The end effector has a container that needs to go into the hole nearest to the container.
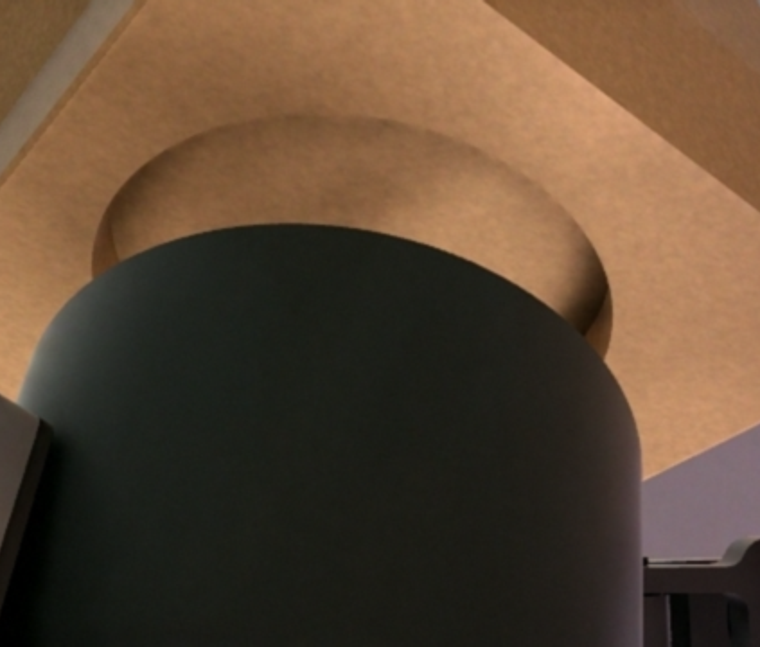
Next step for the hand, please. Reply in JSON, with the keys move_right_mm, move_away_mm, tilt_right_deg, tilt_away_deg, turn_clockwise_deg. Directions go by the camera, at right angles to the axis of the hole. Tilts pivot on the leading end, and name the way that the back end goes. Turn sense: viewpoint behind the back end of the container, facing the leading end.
{"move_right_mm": -0.6, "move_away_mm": 11.9, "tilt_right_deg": 0, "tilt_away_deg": 7, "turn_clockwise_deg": 0}
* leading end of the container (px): (323, 469)
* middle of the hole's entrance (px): (345, 316)
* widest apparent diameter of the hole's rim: 523 px
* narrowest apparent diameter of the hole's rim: 348 px
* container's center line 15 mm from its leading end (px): (306, 566)
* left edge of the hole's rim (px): (91, 272)
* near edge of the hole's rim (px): (379, 117)
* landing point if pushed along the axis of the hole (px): (358, 263)
